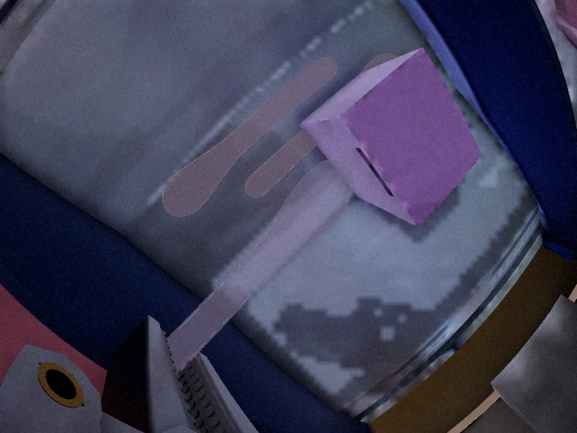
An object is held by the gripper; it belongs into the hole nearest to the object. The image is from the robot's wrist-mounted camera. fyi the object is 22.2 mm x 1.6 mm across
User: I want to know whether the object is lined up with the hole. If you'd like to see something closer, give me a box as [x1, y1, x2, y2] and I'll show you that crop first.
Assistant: [180, 40, 510, 370]
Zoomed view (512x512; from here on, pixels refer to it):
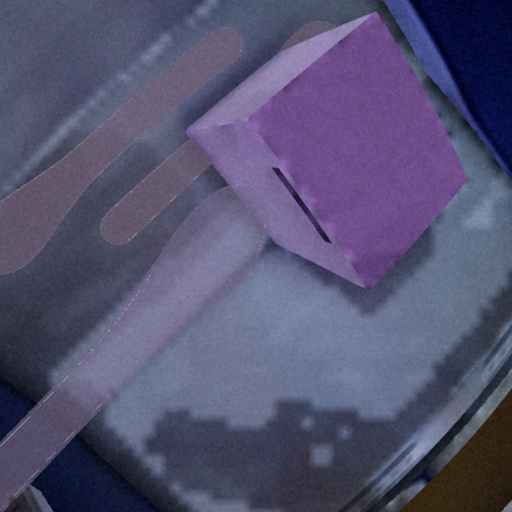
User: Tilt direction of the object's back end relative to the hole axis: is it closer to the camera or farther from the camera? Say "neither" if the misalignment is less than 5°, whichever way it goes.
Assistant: Closer
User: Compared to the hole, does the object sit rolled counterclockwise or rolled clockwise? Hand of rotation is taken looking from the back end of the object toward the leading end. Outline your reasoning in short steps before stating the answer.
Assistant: Across its leading end, its midline runs from (254,184) to (270,214)
Matched to the hole, that would run from (251,184) to (273,214)
So it's rolled about 12° clockwise
=> Clockwise
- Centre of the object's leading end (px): (262,199)
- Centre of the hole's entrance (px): (303,206)
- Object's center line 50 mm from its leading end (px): (119,354)
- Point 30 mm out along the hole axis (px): (214,289)
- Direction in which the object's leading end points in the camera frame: [0.66, -0.70, 0.27]
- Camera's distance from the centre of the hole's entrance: 10.8 cm
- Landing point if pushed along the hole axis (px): (280,182)
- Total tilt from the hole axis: 19°
